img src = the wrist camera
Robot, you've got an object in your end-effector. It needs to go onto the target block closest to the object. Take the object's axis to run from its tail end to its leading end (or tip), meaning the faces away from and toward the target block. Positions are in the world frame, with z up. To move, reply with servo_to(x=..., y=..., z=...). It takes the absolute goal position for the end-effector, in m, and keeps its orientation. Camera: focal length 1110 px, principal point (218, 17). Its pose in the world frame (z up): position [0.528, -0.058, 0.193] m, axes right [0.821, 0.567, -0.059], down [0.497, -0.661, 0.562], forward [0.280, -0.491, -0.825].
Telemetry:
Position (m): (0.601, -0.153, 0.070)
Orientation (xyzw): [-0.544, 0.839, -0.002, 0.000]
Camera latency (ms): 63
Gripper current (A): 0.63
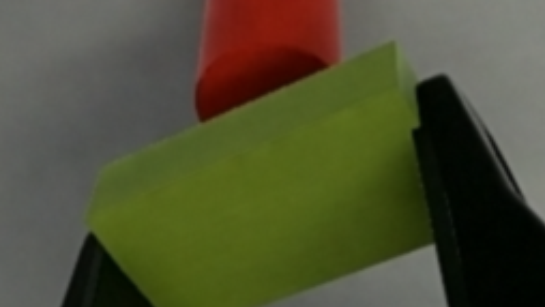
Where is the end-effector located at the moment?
(0.601, -0.153, 0.070)

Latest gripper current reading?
0.63 A

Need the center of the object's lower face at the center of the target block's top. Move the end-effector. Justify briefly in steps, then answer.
Now at (0.601, -0.153, 0.070)
Move by (-0.002, -0.002, -0.016)
x: 0.601 - 0.002 = 0.599
y: -0.153 - 0.002 = -0.155
z: 0.070 - 0.016 = 0.054
So: servo_to(x=0.599, y=-0.155, z=0.054)

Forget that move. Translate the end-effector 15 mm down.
servo_to(x=0.601, y=-0.153, z=0.055)
